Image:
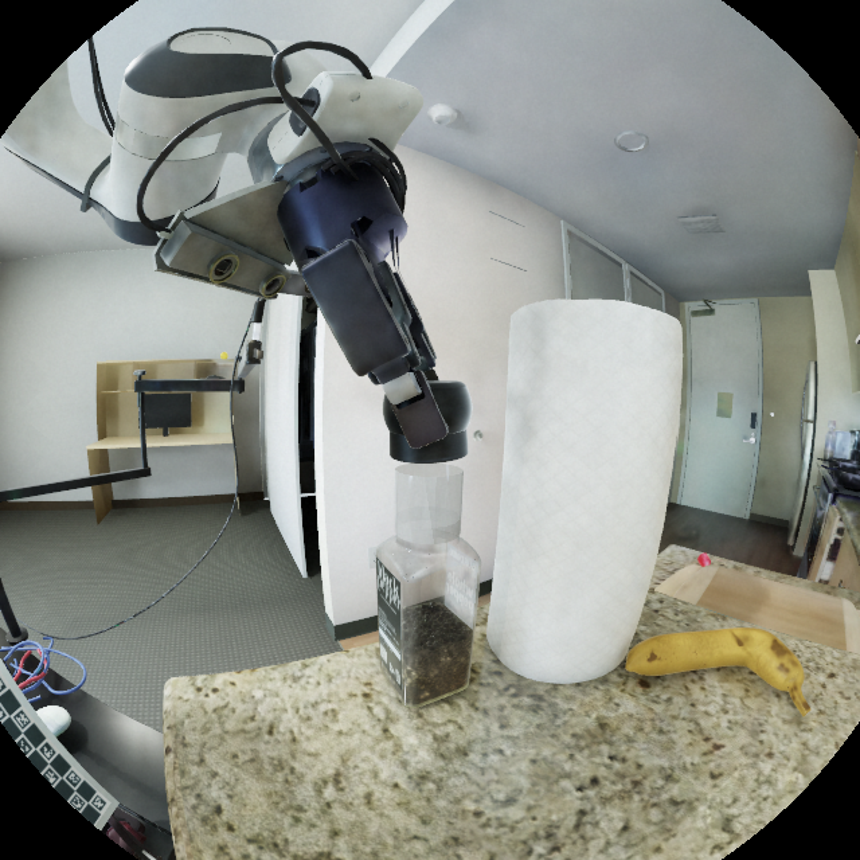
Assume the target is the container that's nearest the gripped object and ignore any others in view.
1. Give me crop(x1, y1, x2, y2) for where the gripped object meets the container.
crop(340, 410, 480, 550)
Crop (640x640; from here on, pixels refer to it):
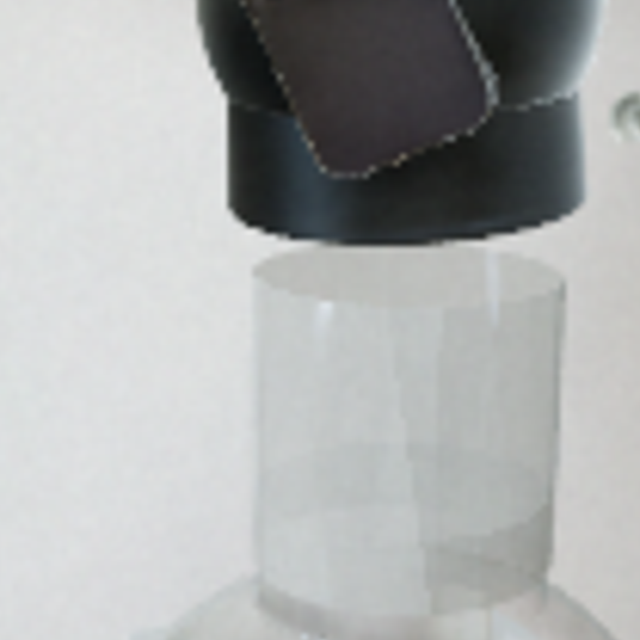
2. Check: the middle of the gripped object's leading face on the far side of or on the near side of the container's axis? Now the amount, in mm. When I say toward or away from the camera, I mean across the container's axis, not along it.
Can't tell exactly from this view: probably between 12.0 mm to the near side and 5.0 mm to the far side. A closer look or another angle would help.
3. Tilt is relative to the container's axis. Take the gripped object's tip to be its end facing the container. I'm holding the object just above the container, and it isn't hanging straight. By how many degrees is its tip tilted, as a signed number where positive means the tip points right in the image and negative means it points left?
3°
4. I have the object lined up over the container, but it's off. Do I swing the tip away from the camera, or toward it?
Toward the camera.
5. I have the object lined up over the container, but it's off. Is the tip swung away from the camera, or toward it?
Away from the camera.
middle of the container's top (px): (408, 271)
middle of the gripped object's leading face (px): (408, 199)
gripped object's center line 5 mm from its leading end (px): (406, 163)
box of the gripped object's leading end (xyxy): [228, 161, 588, 247]
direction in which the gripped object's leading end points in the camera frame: [0.04, 0.98, 0.17]
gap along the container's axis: 9.8 mm
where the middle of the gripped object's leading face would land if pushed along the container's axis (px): (406, 272)
